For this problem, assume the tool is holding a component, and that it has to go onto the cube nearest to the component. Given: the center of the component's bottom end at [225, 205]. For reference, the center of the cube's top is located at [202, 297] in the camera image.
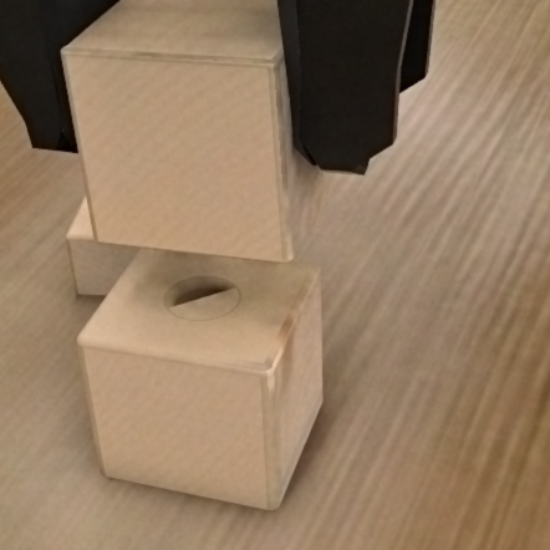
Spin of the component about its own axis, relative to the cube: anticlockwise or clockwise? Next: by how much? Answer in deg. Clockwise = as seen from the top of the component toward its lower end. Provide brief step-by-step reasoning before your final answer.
Across its lower end, its midline runs from [132, 196] to [322, 214]
Matched to the cube, that would run from [132, 197] to [322, 213]
So it's rolled about 1° clockwise
=> 1 degree clockwise
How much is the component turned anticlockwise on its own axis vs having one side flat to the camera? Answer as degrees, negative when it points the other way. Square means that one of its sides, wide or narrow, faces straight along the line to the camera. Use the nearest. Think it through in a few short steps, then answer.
Across its lower end, its midline runs from [132, 196] to [322, 214]
Square to the camera, that would run from [123, 216] to [326, 194]
So it's rolled about 24° clockwise
=> -24
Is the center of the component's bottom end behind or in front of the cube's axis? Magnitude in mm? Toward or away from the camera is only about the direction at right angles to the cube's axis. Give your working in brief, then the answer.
Lower end at [225, 205], cube at [202, 297]
Gap along the axis ≈ 13.9 mm
Pushed straight on, it lands at [230, 280]
Its miss has a component of 14.5 px away from the viewer
Scale that way ≈ 3.61 px/mm
Offset = 14.5 / 3.61 = 4.0 mm
=> 4.0 mm behind
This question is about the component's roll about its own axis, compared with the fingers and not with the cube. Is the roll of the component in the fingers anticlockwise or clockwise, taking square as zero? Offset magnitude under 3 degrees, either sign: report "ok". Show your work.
Across its lower end, its midline runs from [132, 196] to [322, 214]
Square in the fingers, that would run from [131, 198] to [323, 213]
So it's rolled about 2° clockwise
=> ok
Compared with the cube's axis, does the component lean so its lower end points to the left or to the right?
Right
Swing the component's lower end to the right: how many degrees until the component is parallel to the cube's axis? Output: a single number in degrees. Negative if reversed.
-2
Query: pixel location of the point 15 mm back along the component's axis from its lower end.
[215, 113]
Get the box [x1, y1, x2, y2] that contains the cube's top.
[71, 235, 325, 371]
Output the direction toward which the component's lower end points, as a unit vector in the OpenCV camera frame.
[0.08, 0.81, 0.58]
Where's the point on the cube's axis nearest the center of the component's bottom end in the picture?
[195, 221]
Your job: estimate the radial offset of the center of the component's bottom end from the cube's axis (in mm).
6.1
